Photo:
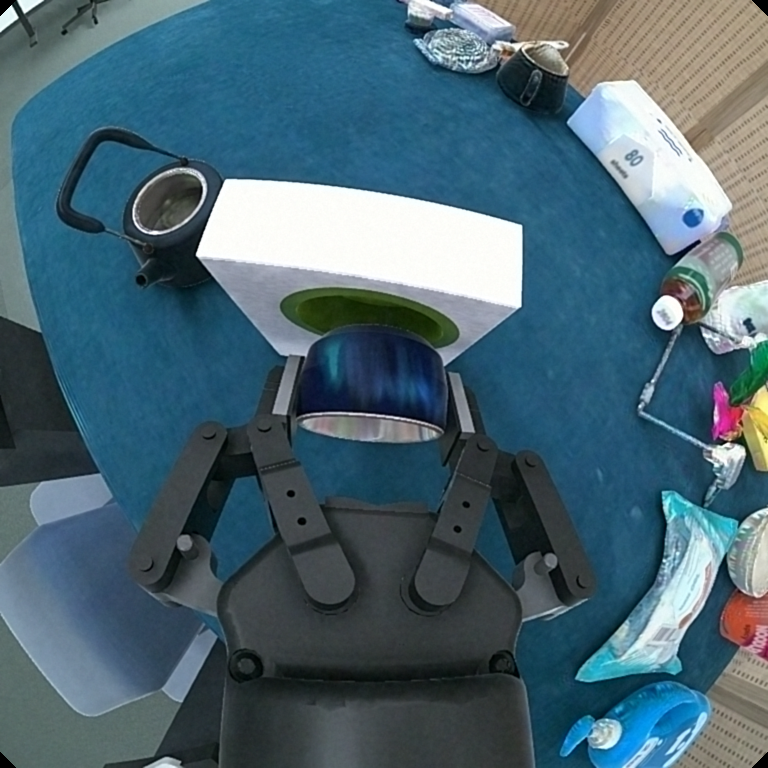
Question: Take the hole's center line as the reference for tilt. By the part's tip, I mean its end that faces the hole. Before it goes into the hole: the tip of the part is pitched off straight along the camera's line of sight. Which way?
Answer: Away from the lens
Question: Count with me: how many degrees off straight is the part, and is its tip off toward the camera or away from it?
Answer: 8 degrees, away from the camera.
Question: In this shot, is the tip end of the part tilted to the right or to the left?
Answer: It's tilted to the left.
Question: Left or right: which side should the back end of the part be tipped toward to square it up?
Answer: Left
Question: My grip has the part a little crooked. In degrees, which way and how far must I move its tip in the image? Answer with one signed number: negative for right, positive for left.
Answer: -4°
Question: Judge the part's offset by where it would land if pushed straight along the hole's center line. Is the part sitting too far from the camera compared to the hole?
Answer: Yes
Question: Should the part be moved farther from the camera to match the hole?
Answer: No
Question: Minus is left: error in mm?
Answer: 5 mm
